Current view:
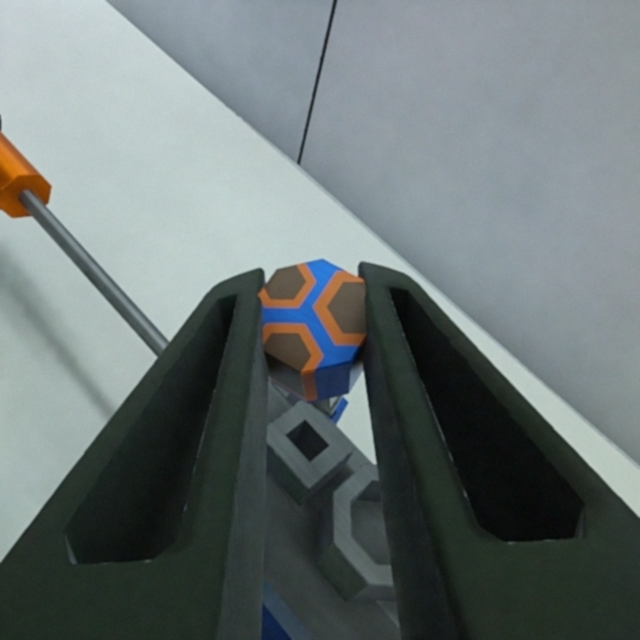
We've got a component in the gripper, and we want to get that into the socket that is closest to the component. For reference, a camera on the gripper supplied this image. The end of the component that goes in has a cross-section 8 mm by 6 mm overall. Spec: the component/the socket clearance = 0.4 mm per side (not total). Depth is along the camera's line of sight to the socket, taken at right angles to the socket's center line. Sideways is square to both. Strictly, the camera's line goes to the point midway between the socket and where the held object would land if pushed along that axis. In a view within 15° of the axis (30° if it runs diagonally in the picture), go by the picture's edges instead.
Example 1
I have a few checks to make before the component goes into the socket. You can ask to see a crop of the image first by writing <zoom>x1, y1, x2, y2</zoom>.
<zoom>130, 220, 410, 500</zoom>
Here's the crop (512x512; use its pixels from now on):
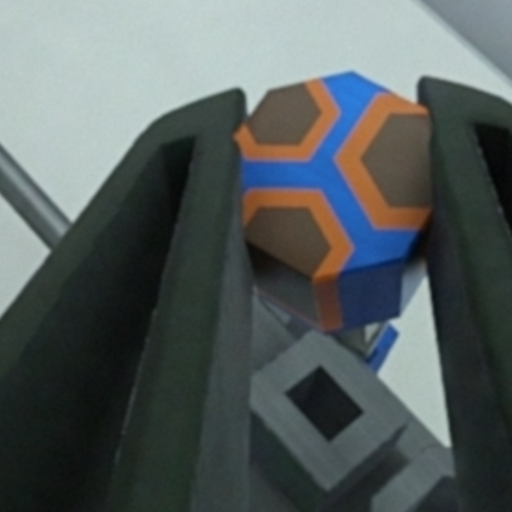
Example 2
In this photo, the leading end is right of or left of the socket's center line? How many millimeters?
Left, 1.5 mm
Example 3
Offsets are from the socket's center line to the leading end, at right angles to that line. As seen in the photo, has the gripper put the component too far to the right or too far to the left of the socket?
It has put it too far to the left.
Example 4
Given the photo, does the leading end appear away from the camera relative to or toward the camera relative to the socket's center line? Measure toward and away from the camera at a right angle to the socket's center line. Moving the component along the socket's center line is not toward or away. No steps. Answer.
Toward
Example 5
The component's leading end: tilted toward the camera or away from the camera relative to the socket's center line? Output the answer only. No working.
Away
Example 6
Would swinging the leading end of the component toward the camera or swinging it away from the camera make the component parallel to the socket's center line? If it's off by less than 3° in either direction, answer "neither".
Toward
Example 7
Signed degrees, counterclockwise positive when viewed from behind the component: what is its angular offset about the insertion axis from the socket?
+15
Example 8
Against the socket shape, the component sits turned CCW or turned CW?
CCW
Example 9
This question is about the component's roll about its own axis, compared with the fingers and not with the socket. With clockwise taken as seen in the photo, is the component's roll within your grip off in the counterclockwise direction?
No
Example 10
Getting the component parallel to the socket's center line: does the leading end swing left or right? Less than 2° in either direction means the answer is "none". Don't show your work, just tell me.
Left
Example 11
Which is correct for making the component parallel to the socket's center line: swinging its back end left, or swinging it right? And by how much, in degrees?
Right, 7°
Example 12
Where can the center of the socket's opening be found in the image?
[324, 402]
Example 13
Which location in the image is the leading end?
[349, 320]
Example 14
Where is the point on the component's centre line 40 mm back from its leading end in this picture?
[334, 181]
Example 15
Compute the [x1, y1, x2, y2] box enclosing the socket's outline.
[282, 363, 365, 443]
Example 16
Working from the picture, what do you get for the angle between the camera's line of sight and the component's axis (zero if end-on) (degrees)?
15°
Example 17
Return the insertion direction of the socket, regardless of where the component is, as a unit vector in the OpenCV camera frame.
[-0.22, 0.59, 0.78]
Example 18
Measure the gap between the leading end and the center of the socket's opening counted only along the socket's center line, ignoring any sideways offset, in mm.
22.1 mm
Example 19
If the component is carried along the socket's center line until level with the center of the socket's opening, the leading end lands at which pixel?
[311, 403]
